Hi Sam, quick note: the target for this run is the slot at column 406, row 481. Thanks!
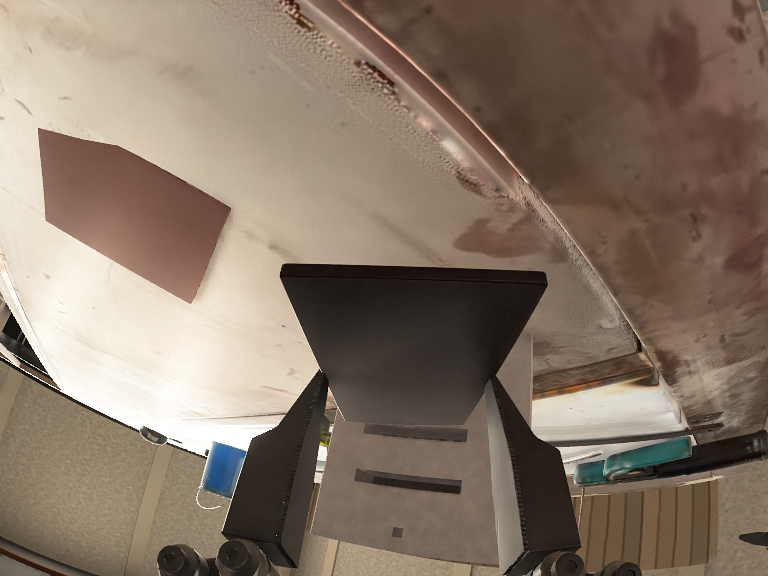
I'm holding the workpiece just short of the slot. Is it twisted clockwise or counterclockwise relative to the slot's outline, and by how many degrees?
Counterclockwise, 7 degrees.

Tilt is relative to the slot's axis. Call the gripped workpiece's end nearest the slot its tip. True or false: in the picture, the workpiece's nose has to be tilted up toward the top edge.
False

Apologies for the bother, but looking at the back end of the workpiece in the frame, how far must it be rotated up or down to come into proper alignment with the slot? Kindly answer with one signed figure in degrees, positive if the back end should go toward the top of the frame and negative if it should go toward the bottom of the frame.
+2°

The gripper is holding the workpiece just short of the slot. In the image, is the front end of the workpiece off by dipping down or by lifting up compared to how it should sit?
up

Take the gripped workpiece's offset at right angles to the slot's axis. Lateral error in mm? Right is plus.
8.6 mm

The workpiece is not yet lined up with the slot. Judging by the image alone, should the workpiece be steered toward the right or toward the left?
Toward the left

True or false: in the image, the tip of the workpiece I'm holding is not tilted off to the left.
False

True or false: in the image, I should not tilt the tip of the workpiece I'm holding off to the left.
True

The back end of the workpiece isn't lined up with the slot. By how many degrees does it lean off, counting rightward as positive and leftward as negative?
+15°

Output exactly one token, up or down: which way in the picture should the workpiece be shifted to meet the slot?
down

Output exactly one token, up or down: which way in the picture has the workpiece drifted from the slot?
up

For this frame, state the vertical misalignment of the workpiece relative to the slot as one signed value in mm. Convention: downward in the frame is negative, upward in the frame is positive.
+21.6 mm
